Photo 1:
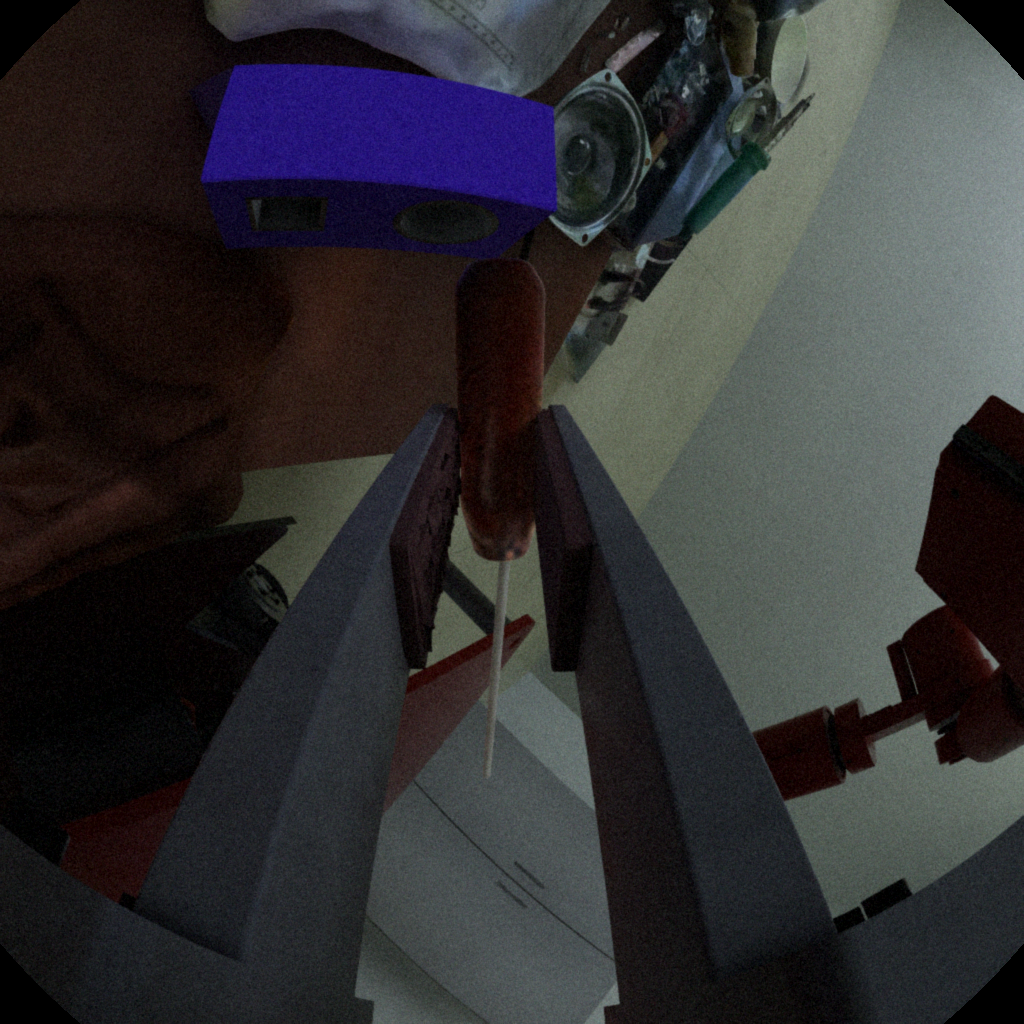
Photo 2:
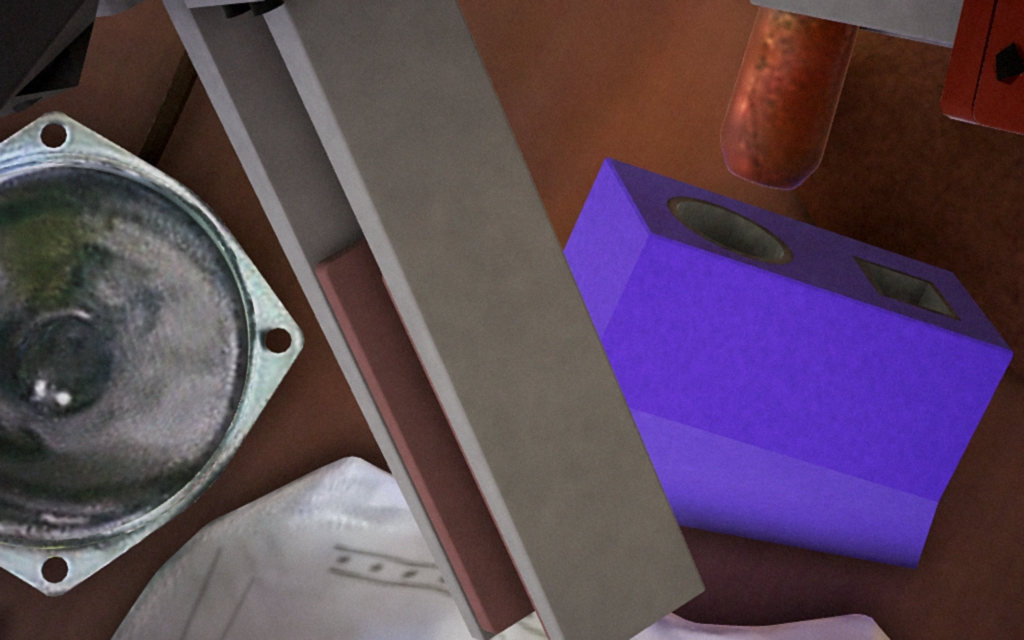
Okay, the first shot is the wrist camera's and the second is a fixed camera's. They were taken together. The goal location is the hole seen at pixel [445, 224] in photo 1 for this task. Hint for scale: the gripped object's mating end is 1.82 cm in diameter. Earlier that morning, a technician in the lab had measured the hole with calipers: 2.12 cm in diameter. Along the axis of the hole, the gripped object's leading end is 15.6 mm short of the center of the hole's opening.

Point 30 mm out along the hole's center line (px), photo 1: (442, 342)
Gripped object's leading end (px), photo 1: (500, 260)
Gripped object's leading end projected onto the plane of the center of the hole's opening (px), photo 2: (723, 259)

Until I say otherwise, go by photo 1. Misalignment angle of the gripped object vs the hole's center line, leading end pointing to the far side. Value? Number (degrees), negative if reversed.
-12
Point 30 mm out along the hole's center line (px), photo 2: (798, 83)
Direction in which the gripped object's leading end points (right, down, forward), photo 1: [0.02, -0.93, -0.36]
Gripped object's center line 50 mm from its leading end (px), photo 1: (497, 496)

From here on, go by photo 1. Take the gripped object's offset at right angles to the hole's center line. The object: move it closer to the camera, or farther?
Farther

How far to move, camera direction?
14.8 mm away from the camera.
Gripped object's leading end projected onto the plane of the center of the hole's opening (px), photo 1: (500, 195)
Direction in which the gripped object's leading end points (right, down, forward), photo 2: [-0.28, 0.94, 0.18]
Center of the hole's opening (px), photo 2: (730, 229)
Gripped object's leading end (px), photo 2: (759, 181)
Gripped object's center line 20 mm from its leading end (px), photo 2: (793, 72)

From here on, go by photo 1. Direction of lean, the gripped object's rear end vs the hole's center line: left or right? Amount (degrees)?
0 degrees
